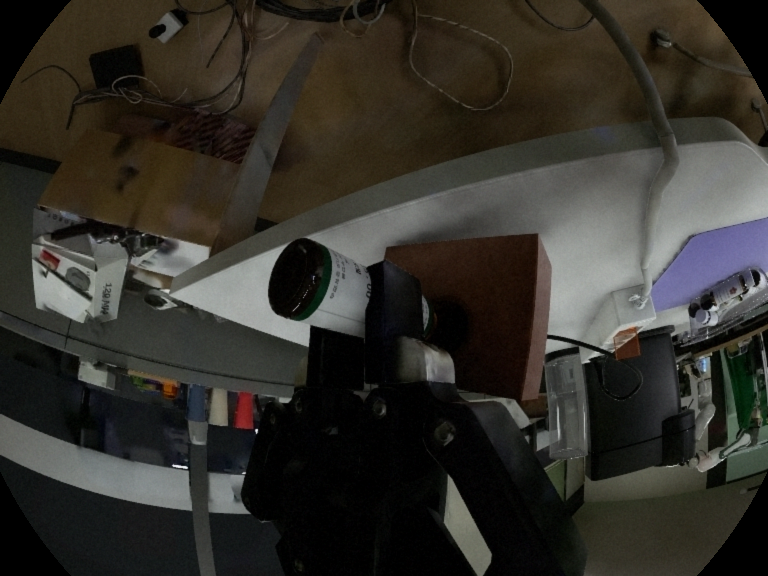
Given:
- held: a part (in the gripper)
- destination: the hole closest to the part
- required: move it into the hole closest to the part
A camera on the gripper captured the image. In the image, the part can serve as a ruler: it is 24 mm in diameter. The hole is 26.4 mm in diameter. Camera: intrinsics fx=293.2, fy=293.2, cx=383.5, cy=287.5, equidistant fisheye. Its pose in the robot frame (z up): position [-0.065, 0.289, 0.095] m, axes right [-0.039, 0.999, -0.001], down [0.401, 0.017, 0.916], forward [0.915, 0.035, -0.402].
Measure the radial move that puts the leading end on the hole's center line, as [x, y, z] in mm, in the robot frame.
[-3.3, 3.8, 0.5]
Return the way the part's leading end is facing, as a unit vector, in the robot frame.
[0.75, 0.66, -0.03]
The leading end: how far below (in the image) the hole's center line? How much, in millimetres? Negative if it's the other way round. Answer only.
+2.1
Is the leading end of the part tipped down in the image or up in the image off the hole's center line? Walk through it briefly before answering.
Leading end at x=421, y=323
50 mm back along its center line: x=339, y=294
If it were straight, that would be at x=340, y=289
The difference has a component of 4.7 px down in the image
At about 3.07 px/mm, that's 4.7 / 3.07 = 1.5 mm
Its tail end leans asin(1.5 / 50) = 2° that way, so its leading end points up in the image
So: up
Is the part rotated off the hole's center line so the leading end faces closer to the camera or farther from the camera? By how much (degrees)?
1° farther
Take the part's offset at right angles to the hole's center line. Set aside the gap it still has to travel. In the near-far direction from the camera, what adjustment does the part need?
Move it nearer the camera.
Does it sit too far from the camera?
Yes.
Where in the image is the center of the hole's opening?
x=442, y=327
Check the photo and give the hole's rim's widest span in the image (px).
56
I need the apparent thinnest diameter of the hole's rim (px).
48
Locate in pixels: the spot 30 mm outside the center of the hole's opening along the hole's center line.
x=406, y=311
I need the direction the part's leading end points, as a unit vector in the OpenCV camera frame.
[0.63, 0.28, 0.72]
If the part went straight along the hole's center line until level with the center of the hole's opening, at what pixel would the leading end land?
x=433, y=328
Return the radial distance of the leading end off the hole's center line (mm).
5.0
